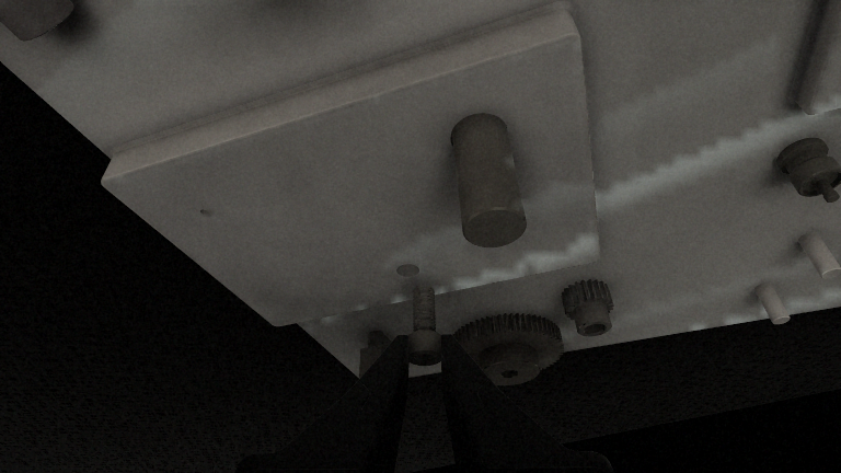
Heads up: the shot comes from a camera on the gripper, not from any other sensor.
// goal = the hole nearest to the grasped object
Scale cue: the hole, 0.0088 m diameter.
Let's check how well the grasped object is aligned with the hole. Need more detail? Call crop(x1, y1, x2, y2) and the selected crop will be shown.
crop(350, 210, 490, 350)
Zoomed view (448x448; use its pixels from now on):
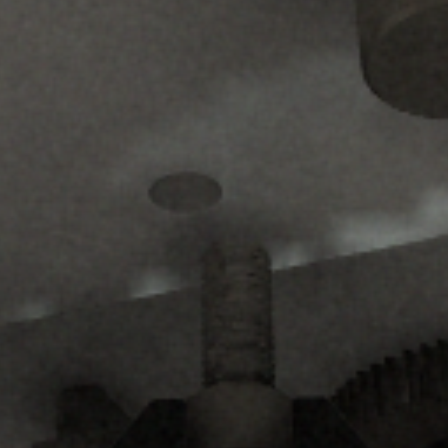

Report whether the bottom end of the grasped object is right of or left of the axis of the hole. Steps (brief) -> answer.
Leading end at [236, 257], hole at [185, 194]
Gap along the axis ≈ 11.4 mm
Pushed straight in, it lands at [233, 179]
Its miss has a component of 48.0 px right
Scale that way ≈ 8.0 px/mm
Offset = 48.0 / 8.0 = 6.0 mm
So: right
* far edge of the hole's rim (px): [186, 213]
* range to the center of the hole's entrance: 20.2 cm
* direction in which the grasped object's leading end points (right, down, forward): [-0.01, -0.77, 0.63]
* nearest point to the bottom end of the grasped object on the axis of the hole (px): [187, 271]
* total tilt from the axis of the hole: 2°
